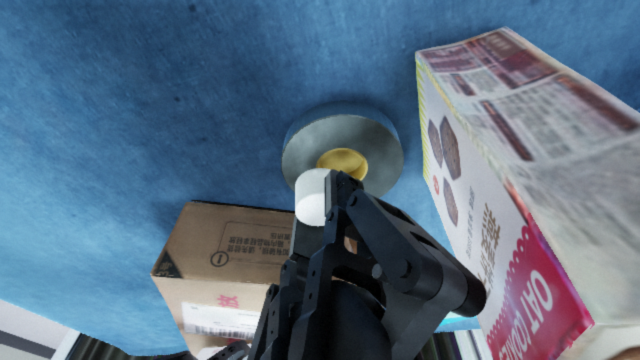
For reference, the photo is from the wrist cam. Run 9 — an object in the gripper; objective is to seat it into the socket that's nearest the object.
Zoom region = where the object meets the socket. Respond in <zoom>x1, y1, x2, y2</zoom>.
<zoom>230, 100, 380, 250</zoom>
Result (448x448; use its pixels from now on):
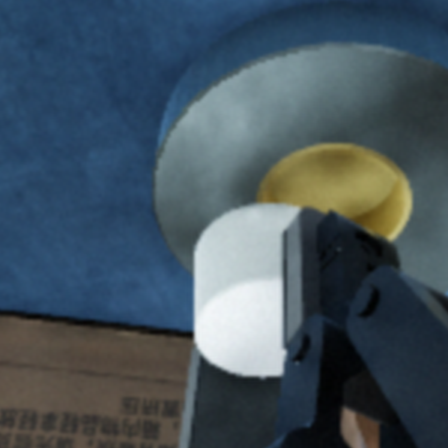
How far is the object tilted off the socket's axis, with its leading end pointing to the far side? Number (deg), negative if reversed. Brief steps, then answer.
Leading end at [263, 251]
20 mm back along its center line: [272, 319]
If it were straight, that would be at [260, 317]
The difference has a component of 3.2 px to the far side
At about 3.17 px/mm, that's 3.2 / 3.17 = 1.0 mm
Its rear end leans asin(1.0 / 20) = 3° that way, so its leading end points to the near side
So: -3
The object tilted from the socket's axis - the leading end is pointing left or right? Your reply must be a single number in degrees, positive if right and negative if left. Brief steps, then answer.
Leading end at [263, 251]
20 mm back along its center line: [272, 319]
If it were straight, that would be at [260, 317]
The difference has a component of 11.9 px right
At about 4.74 px/mm, that's 11.9 / 4.74 = 2.5 mm
Its rear end leans asin(2.5 / 20) = 7° that way, so its leading end points left
So: -7
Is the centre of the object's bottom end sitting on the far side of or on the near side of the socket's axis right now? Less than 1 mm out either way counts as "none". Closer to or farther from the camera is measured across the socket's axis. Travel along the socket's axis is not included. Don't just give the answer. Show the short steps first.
Leading end at [263, 251], socket at [333, 206]
Gap along the axis ≈ 15.1 mm
Pushed straight in, it lands at [264, 207]
Its miss has a component of 0.6 px to the far side
Scale that way ≈ 3.15 px/mm
Offset = 0.6 / 3.15 = 0.2 mm
So: none
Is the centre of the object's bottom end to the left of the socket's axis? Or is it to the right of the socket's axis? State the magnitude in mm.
16.6 mm left
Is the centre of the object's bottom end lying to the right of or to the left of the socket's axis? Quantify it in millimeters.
16.6 mm left
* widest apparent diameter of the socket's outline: 143 px
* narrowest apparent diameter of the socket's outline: 108 px
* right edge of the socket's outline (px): [405, 205]
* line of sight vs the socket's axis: 41°
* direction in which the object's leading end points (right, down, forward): [-0.11, -0.71, 0.69]
